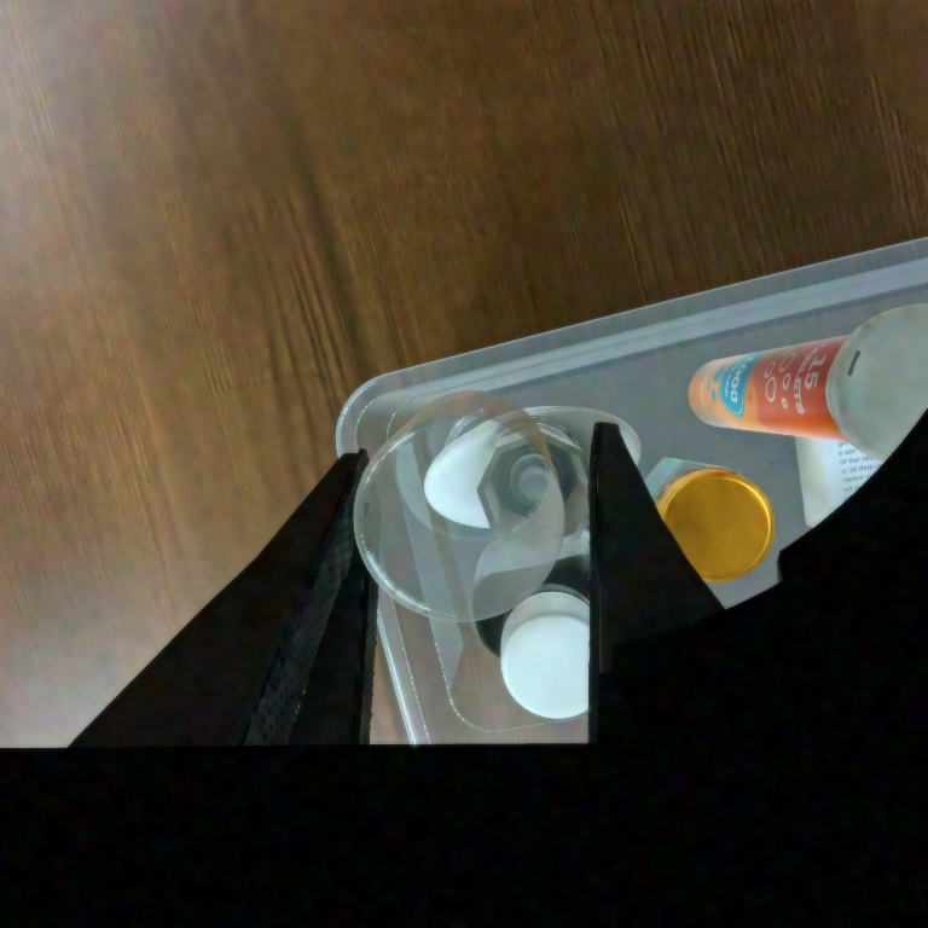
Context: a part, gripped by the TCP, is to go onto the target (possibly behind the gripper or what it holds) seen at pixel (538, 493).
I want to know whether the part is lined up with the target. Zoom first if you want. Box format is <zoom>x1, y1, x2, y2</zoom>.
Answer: <zoom>290, 290, 720, 720</zoom>
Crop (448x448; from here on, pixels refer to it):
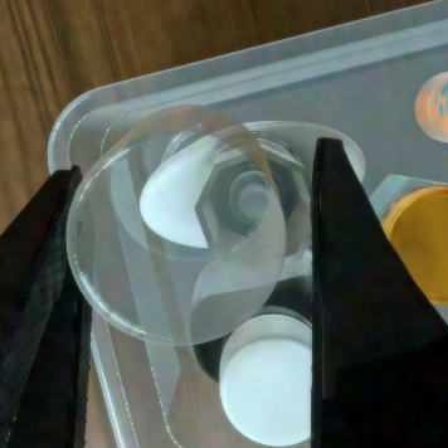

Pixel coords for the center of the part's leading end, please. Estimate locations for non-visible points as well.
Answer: (190, 184)

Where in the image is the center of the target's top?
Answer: (258, 211)

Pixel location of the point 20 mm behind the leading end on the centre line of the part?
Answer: (184, 204)

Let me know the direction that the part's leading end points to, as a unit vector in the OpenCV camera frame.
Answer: [0.06, -0.16, 0.99]

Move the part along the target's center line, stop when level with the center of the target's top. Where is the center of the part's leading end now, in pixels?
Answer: (191, 182)

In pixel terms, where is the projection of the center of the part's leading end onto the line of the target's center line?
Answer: (259, 214)

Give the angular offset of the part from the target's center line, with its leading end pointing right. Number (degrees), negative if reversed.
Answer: -0.6

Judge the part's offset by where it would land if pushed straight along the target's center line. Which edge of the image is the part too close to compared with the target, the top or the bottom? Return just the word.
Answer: top

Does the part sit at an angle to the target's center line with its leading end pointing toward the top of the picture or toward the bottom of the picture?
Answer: up

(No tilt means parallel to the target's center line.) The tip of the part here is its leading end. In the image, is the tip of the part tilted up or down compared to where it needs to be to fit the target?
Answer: up
